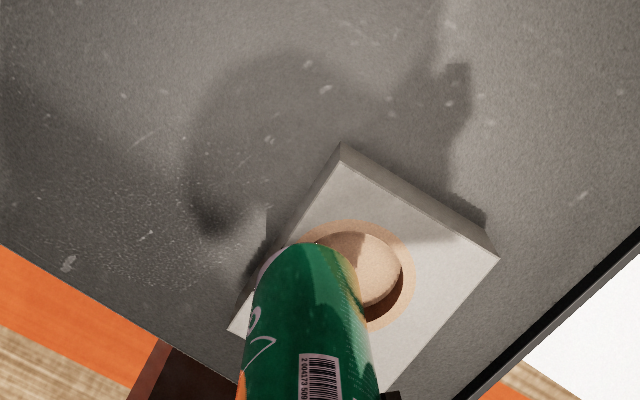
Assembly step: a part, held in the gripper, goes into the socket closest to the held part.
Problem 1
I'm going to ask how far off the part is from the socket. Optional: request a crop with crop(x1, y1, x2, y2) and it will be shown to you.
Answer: crop(110, 40, 470, 400)
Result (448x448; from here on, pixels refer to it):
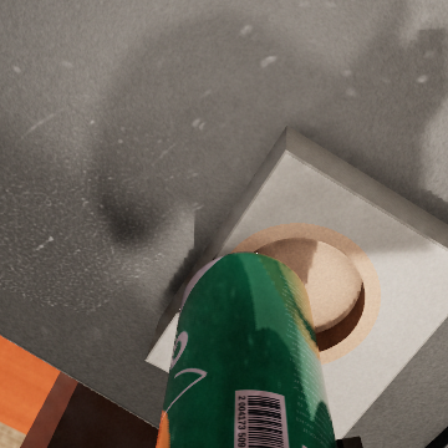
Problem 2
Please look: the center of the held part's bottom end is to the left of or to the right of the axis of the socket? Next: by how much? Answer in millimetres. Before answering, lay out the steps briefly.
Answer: Leading end at (245, 301), socket at (297, 298)
Gap along the axis ≈ 2.8 mm
Pushed straight in, it lands at (245, 297)
Its miss has a component of 51.5 px to the left
Scale that way ≈ 2.38 px/mm
Offset = 51.5 / 2.38 = 21.6 mm
So: Left, 21.6 mm
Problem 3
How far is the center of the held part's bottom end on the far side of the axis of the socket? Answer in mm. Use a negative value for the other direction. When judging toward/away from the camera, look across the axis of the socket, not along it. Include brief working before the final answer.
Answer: Leading end at (245, 301), socket at (297, 298)
Gap along the axis ≈ 2.8 mm
Pushed straight in, it lands at (245, 297)
Its miss has a component of 2.3 px further from the camera
Scale that way ≈ 2.07 px/mm
Offset = 2.3 / 2.07 = 1.1 mm
So: 1.1
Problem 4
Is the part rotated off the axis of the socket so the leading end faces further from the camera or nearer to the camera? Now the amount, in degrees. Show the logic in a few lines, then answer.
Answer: If it were straight, the part would be seen about 31° from end-on
It's seen about 29° from end-on
Its rear end leans 31 - 29 = 2° nearer to the camera, so its leading end points further from the camera
So: Further, 2 deg
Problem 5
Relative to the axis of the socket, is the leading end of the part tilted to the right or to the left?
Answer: Left
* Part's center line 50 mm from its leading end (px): (245, 372)
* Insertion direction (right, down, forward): [0.05, -0.37, 0.93]
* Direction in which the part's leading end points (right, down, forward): [-0.03, -0.35, 0.93]
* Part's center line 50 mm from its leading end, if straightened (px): (235, 375)
